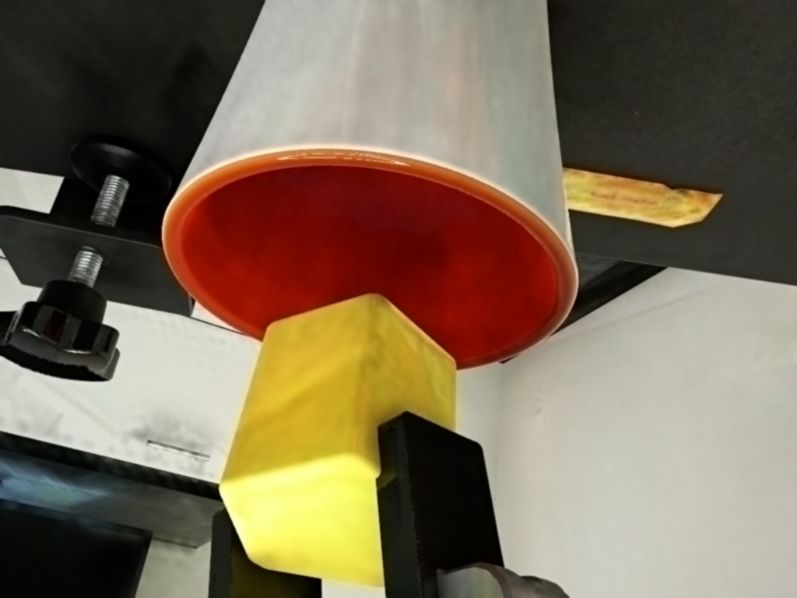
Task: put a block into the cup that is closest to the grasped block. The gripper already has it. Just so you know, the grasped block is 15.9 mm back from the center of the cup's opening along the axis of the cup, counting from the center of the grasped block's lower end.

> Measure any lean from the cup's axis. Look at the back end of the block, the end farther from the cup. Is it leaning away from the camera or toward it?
Toward it

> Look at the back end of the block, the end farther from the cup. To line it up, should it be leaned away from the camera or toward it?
Away

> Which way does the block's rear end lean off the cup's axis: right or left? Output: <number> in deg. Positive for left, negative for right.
0

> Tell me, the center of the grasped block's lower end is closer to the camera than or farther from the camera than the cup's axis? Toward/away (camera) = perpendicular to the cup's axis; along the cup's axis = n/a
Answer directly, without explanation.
Farther

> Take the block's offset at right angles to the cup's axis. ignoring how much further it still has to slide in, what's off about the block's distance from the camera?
it's too far
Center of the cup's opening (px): [367, 291]
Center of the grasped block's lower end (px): [358, 363]
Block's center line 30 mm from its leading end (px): [340, 482]
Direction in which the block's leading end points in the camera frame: [0.07, -0.65, 0.76]
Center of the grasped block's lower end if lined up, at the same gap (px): [357, 356]
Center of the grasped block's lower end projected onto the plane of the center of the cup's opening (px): [368, 299]
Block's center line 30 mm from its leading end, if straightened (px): [336, 504]
